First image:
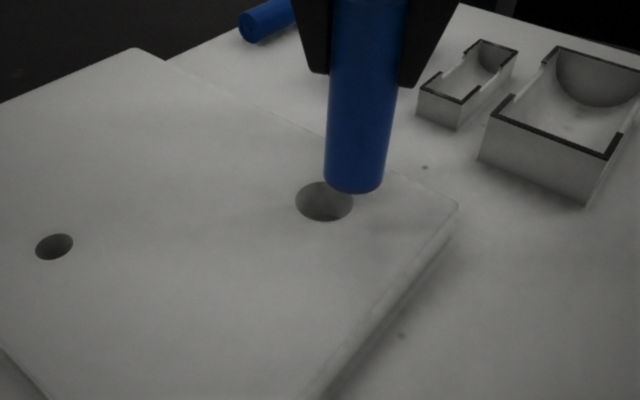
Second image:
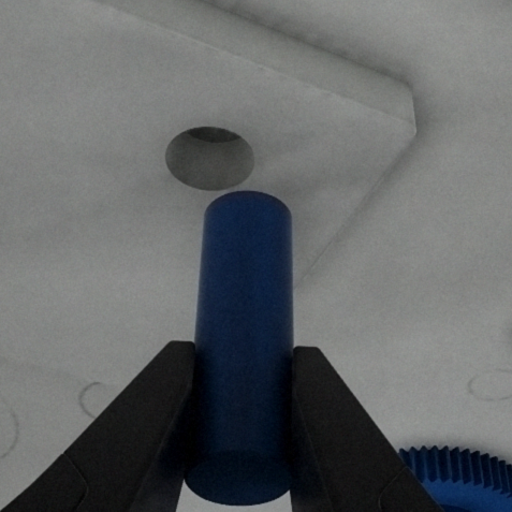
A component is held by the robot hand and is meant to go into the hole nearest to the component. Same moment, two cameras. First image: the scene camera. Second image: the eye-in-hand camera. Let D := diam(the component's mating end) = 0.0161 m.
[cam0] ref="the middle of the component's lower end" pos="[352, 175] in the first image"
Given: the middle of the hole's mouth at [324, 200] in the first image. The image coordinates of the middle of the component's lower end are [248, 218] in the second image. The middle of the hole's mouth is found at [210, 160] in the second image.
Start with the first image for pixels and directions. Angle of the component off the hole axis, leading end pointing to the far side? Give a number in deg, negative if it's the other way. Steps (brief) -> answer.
Leading end at [352, 175]
30 mm back along its center line: [363, 75]
If it were straight, that would be at [362, 74]
The difference has a component of 1.2 px to the near side
At about 2.23 px/mm, that's 1.2 / 2.23 = 0.5 mm
Its back end leans asin(0.5 / 30) = 1° that way, so its leading end points to the far side
So: +1
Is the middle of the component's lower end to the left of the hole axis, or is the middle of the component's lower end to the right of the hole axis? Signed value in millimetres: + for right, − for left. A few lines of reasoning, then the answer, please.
Leading end at [352, 175], hole at [324, 200]
Gap along the axis ≈ 12.8 mm
Pushed straight in, it lands at [349, 209]
Its miss has a component of 25.9 px right
Scale that way ≈ 3.49 px/mm
Offset = 25.9 / 3.49 = 7.4 mm
So: +7.4
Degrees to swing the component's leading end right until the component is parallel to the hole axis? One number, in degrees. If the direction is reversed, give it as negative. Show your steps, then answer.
Leading end at [352, 175]
30 mm back along its center line: [363, 75]
If it were straight, that would be at [362, 74]
The difference has a component of 1.4 px right
At about 4.43 px/mm, that's 1.4 / 4.43 = 0.3 mm
Its back end leans asin(0.3 / 30) = 1° that way, so its leading end points left
So: +1
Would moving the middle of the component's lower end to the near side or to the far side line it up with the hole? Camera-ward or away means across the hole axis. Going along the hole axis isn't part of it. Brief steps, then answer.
The first image: leading end at [352, 175], hole at [324, 200]
The second image: leading end at [248, 218], hole at [210, 160]
Let g be the gap along the axis, d the offset away from the first image's camera, and s the offset to the right in the first image
s ≈ 7.4 mm
In the first image it looks 7.0 mm out along the axis: 0.73 g + 0.68 d - 0.02 s = 7.0
In the second image it looks 9.8 mm out along the axis: 0.7 g - 0.69 d - 0.19 s = 9.8
Solving: g = 12.8 mm, d = -3.2 mm
So: Far side
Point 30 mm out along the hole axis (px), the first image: [328, 112]
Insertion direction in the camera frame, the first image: [-0.03, 0.73, 0.68]
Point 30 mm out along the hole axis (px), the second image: [196, 286]
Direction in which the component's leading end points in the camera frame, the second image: [-0.01, -0.67, 0.75]
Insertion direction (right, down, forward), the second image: [0.00, -0.65, 0.76]
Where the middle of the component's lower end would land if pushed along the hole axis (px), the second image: [251, 168]
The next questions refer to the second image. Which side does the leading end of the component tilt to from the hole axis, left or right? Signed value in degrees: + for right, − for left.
-1
